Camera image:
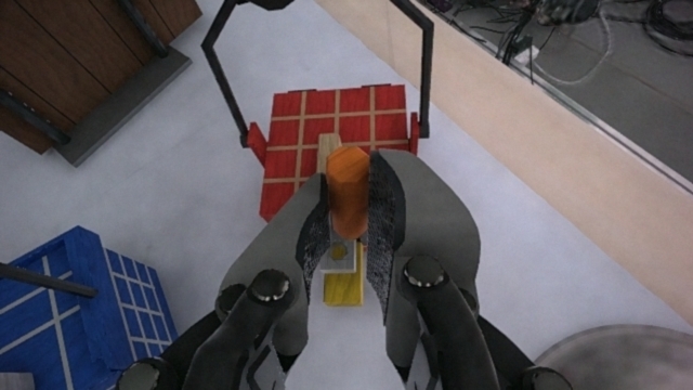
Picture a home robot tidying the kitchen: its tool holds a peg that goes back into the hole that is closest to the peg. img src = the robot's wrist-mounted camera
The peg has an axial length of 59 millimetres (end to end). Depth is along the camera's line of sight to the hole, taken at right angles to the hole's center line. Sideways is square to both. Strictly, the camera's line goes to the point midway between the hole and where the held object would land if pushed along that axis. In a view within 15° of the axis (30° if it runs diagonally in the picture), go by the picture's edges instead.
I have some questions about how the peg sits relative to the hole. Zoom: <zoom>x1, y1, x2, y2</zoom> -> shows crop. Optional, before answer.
<zoom>290, 200, 400, 310</zoom>
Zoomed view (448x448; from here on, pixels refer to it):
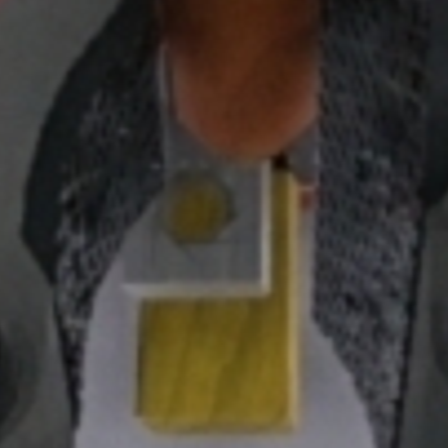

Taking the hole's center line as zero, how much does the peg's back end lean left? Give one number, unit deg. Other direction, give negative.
-7

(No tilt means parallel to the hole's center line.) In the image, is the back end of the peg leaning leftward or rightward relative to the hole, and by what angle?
Rightward, 7°
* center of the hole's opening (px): (193, 205)
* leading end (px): (248, 153)
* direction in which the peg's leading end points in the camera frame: [0.02, 0.47, 0.88]
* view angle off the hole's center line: 19 degrees
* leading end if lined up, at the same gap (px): (169, 159)
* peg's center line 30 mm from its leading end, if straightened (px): (207, 43)
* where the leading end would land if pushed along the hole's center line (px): (266, 200)
